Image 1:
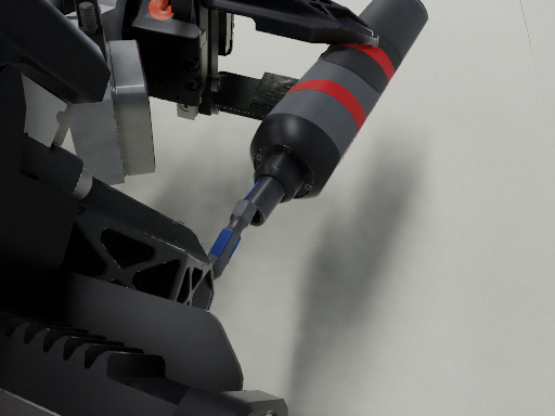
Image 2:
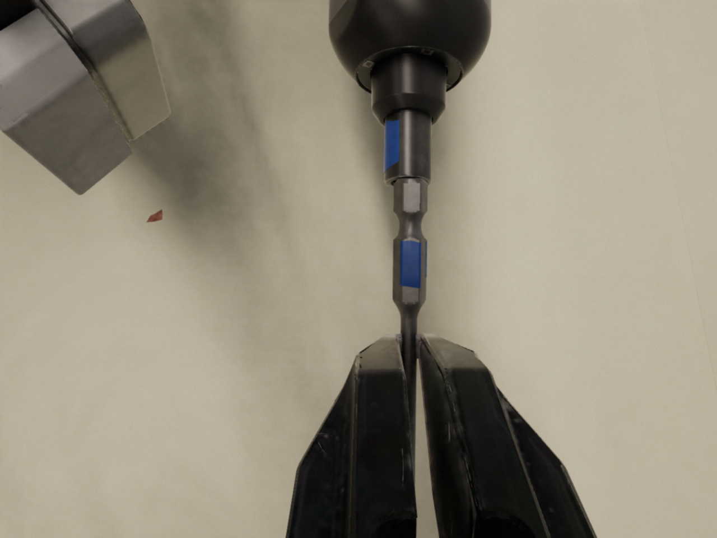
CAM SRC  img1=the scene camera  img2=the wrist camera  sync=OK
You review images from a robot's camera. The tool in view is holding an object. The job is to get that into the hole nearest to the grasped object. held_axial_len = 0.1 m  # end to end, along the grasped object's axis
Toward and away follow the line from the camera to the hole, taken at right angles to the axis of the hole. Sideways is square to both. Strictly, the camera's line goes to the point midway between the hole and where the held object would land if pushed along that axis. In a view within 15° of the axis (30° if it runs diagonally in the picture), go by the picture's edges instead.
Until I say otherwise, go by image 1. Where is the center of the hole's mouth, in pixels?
x=251, y=215
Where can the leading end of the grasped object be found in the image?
x=248, y=204
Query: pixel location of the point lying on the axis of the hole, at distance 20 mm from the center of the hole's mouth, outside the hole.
x=220, y=256
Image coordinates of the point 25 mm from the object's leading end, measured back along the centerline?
x=213, y=268
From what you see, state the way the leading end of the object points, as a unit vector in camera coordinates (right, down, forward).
[0.39, -0.75, 0.53]
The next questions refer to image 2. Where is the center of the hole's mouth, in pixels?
x=407, y=183
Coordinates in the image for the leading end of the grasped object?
x=410, y=179
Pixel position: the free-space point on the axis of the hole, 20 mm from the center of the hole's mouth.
x=406, y=274
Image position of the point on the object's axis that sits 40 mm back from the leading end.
x=408, y=366
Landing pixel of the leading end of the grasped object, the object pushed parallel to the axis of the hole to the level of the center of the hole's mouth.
x=410, y=176
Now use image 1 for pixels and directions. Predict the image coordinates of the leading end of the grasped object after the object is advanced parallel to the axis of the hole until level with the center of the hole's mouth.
x=249, y=203
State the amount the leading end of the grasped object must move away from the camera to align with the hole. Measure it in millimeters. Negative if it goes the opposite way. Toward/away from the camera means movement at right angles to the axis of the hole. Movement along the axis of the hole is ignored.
+4
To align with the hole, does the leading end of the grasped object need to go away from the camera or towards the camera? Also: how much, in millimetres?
away, 4 mm
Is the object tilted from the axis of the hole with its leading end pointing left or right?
left
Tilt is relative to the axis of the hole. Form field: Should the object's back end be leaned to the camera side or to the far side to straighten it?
The back end should be leaned 8.1° to the camera side.
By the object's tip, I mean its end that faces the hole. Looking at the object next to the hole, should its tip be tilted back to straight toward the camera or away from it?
Its tip should be tilted back away from the camera.
